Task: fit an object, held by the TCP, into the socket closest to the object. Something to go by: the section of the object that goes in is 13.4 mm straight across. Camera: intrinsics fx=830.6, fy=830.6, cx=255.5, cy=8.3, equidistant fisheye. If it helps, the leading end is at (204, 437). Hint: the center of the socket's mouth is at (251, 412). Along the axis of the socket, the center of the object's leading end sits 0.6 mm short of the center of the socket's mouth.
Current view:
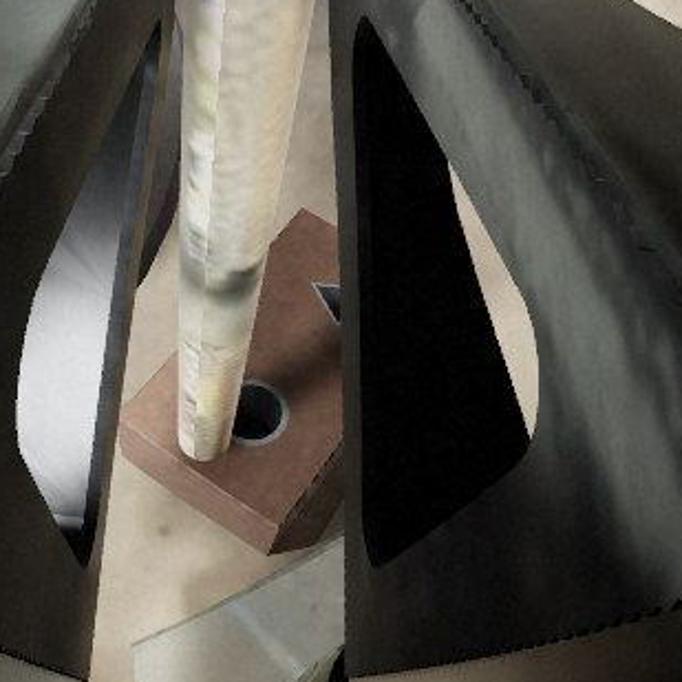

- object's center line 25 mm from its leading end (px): (207, 408)
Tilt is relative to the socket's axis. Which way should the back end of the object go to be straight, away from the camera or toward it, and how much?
Away from the camera, 5 degrees.
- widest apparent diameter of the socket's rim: 62 px
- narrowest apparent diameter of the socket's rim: 54 px
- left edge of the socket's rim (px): (220, 407)
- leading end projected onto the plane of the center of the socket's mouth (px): (204, 437)
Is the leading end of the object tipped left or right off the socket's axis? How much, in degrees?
1° left
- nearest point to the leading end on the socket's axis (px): (251, 411)
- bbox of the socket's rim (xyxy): [220, 385, 281, 439]
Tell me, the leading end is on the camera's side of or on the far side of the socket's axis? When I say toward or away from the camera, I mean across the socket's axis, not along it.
camera's side
